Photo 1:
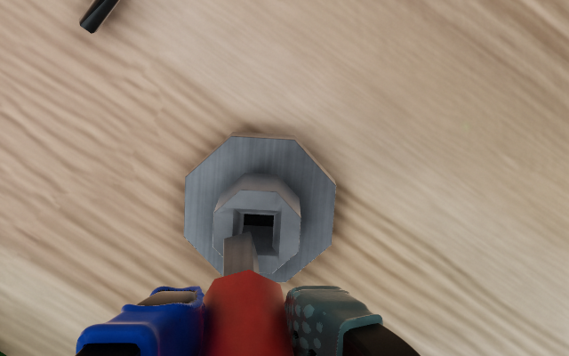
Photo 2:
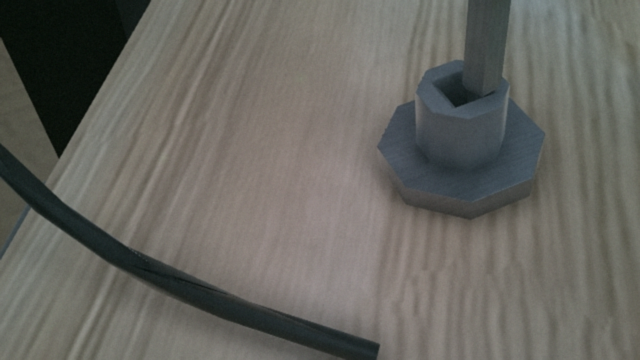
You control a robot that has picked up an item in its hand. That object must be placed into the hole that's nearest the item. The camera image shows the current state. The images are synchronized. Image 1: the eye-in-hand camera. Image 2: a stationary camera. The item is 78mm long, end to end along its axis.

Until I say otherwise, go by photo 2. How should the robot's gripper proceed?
Tilt the item's tail end 7° closer to the camera, pivoting on its leading end. Twist it 18° clockwise, as seen from its tail end. Move the item 5.0 mm left and 1.8 mm farther from the camera. Then slide it straight in.

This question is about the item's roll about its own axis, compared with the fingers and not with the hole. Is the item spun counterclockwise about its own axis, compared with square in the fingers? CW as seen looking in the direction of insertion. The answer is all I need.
Yes
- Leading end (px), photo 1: (240, 244)
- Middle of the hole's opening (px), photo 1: (256, 232)
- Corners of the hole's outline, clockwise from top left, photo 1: (235, 210), (279, 212), (276, 254), (233, 251)
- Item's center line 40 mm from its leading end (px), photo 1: (244, 322)
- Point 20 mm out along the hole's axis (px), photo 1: (252, 258)
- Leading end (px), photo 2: (481, 89)
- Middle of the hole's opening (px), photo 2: (462, 87)
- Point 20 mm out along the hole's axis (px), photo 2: (464, 26)
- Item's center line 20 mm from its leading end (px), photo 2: (487, 22)
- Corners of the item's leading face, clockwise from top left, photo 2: (462, 89), (479, 79), (500, 89), (482, 99)
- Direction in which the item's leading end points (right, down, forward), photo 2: [0.07, 0.76, 0.64]
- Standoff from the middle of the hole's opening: 1.0 mm
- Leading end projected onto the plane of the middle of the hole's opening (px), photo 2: (480, 91)
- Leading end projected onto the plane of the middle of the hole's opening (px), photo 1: (240, 242)

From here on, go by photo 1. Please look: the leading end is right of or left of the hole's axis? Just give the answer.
Left

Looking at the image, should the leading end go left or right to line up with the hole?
Right
